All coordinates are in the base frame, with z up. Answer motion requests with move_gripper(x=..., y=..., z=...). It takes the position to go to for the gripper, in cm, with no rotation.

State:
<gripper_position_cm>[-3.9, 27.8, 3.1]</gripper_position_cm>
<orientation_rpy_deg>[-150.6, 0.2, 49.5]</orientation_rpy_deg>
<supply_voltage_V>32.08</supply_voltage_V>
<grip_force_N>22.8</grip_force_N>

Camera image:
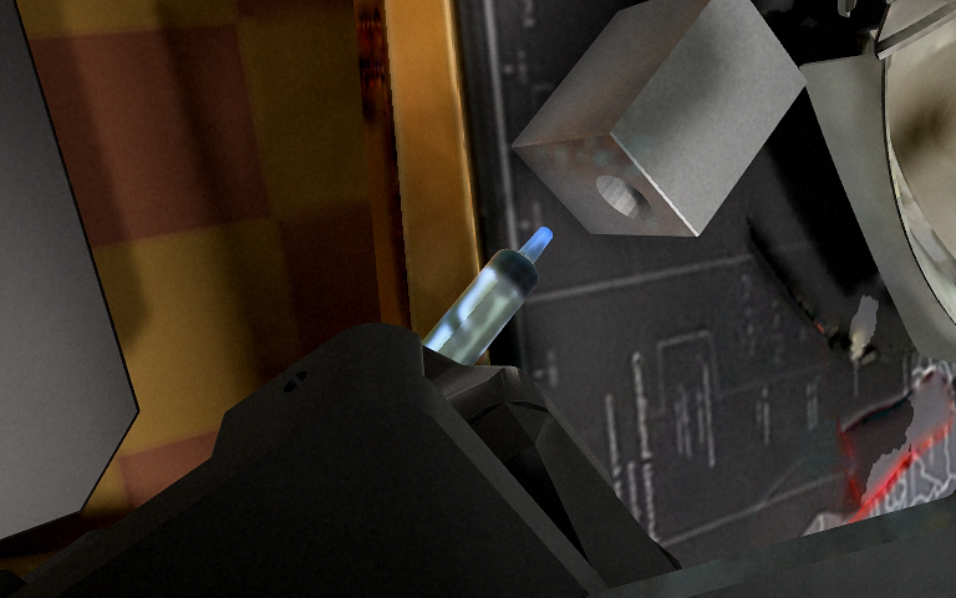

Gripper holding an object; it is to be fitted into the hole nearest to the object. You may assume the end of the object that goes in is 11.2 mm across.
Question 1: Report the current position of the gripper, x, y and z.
[-3.9, 27.8, 3.1]
